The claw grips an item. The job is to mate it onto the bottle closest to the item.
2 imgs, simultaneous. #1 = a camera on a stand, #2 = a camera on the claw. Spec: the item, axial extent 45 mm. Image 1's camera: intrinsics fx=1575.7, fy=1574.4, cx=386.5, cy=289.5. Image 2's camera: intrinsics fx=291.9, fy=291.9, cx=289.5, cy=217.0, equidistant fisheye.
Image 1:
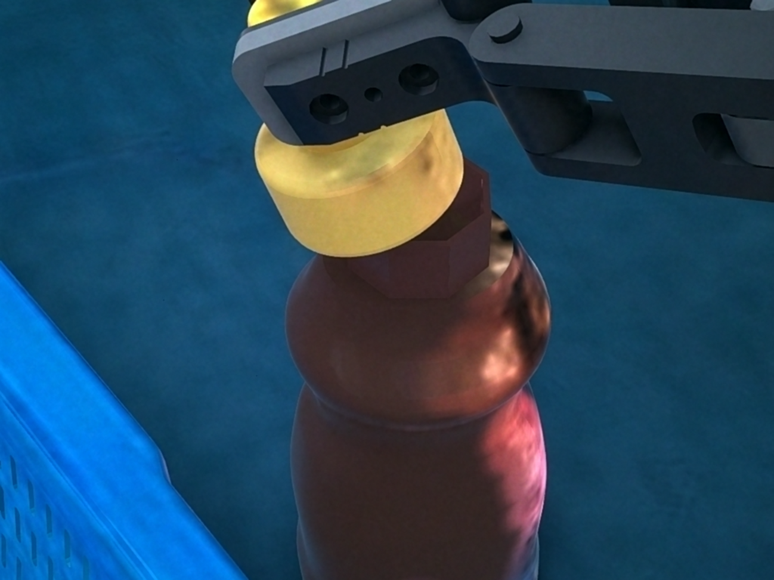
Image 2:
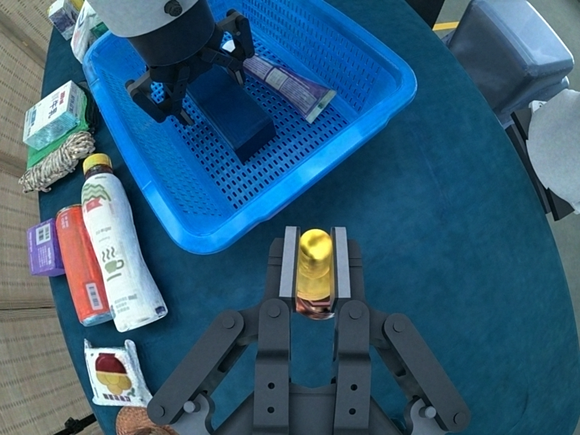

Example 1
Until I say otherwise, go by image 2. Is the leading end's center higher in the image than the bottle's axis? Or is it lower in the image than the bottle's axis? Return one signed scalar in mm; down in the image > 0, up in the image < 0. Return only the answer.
-8.2
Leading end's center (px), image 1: [375, 192]
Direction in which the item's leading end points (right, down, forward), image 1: [0.32, 0.66, 0.68]
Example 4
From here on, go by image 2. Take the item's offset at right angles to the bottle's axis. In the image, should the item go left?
No
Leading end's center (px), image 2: [312, 272]
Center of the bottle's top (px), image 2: [321, 285]
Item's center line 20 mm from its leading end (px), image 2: [313, 261]
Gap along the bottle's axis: 5.7 mm
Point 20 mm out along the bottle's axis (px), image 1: [419, 116]
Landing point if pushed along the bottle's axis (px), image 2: [312, 272]
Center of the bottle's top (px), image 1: [419, 194]
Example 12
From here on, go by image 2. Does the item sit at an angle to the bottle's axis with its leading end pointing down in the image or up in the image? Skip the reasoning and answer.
Down
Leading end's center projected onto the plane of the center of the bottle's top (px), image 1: [376, 213]
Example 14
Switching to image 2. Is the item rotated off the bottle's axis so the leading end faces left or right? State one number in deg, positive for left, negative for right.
2
